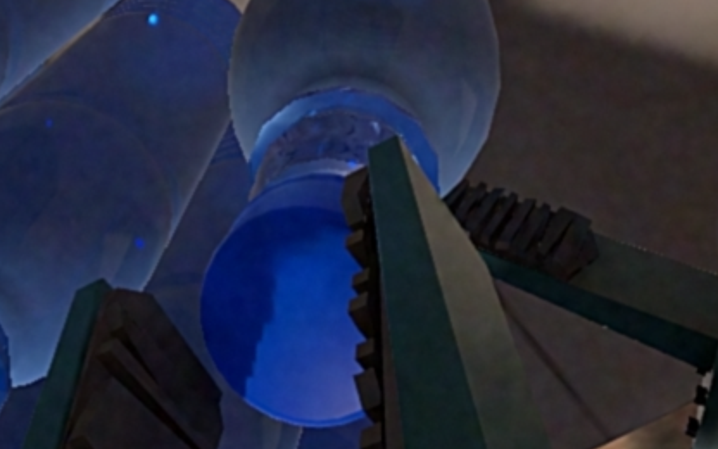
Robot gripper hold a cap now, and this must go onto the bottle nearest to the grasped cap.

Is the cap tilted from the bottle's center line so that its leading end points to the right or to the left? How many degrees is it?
right, 6°
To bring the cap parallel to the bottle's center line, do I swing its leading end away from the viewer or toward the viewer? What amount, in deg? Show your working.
Leading end at (325, 275)
10 mm back along its center line: (311, 309)
If it were straight, that would be at (316, 322)
The difference has a component of 11.3 px toward the viewer
At about 6.63 px/mm, that's 11.3 / 6.63 = 1.7 mm
Its back end leans asin(1.7 / 10) = 10° that way, so its leading end points away from the viewer
Answer: toward, 10°
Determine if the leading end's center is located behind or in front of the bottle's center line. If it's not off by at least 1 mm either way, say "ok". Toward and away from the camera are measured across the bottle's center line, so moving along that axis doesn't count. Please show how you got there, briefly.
Leading end at (325, 275), bottle at (333, 234)
Gap along the axis ≈ 5.6 mm
Pushed straight on, it lands at (330, 251)
Its miss has a component of 17.8 px away from the viewer
Scale that way ≈ 6.01 px/mm
Offset = 17.8 / 6.01 = 3.0 mm
Answer: behind
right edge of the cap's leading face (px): (429, 301)
